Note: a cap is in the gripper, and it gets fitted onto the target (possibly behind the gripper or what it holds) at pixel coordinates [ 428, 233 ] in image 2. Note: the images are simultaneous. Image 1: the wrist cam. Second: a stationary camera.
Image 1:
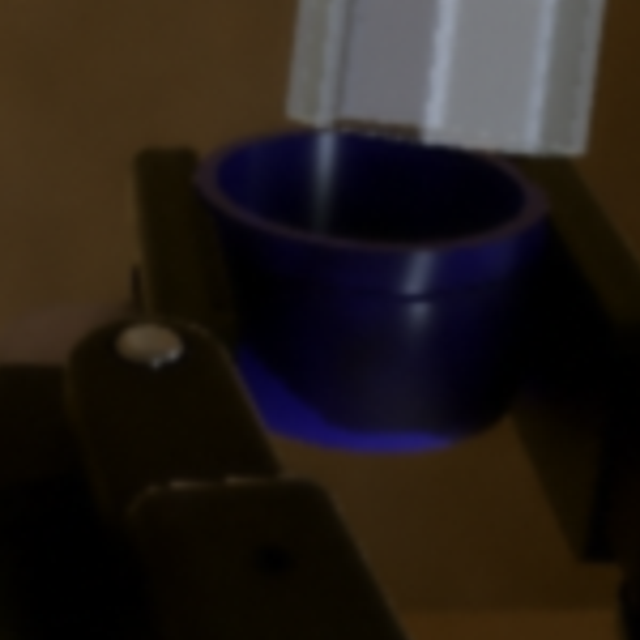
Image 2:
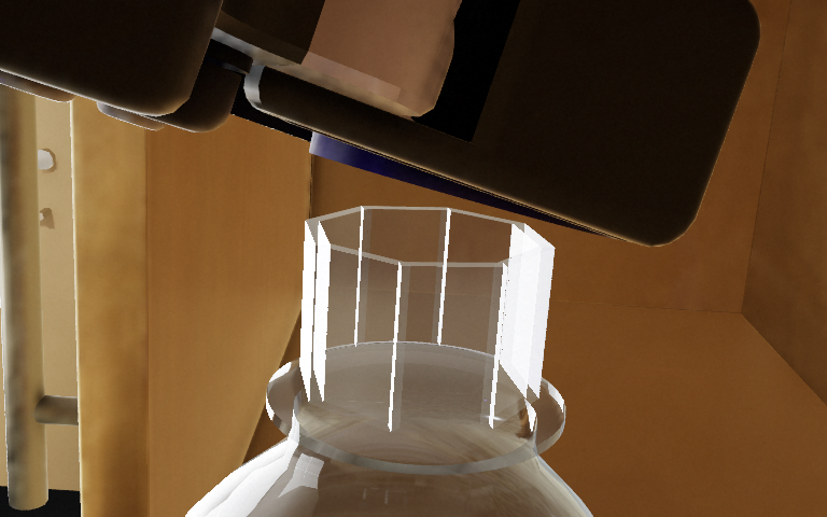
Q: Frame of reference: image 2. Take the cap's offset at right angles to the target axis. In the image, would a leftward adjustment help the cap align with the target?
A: Yes
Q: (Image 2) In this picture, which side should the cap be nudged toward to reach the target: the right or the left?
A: It should be nudged toward the left.
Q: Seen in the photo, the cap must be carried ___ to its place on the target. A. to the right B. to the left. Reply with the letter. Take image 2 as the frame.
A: B
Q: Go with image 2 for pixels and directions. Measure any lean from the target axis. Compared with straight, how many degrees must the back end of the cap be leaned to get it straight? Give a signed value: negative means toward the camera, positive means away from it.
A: -11°
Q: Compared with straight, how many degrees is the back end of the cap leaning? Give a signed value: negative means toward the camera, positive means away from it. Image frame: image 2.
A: +11°
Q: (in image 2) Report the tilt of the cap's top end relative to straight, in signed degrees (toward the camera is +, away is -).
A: -11°
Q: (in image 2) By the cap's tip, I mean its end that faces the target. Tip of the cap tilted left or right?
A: Left
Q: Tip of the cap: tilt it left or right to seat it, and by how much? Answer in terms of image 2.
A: Right by 12°
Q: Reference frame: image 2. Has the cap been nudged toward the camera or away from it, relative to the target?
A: Toward it
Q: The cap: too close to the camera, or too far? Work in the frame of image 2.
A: Too close
